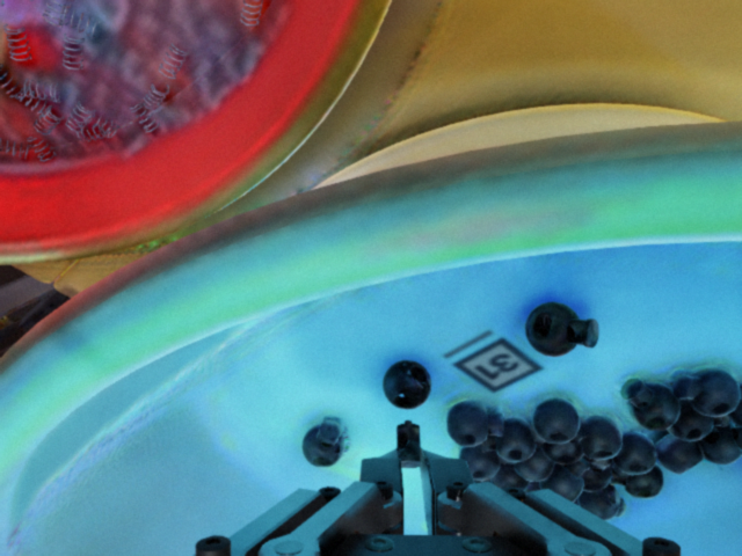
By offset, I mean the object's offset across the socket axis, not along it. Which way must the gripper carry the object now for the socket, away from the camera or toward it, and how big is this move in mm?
Toward the camera, 1.6 mm.

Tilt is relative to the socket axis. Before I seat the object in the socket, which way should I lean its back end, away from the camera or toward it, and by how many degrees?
Toward the camera, by 11.9 degrees.

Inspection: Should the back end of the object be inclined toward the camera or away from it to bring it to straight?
The back end should be inclined 11.9° toward the camera.
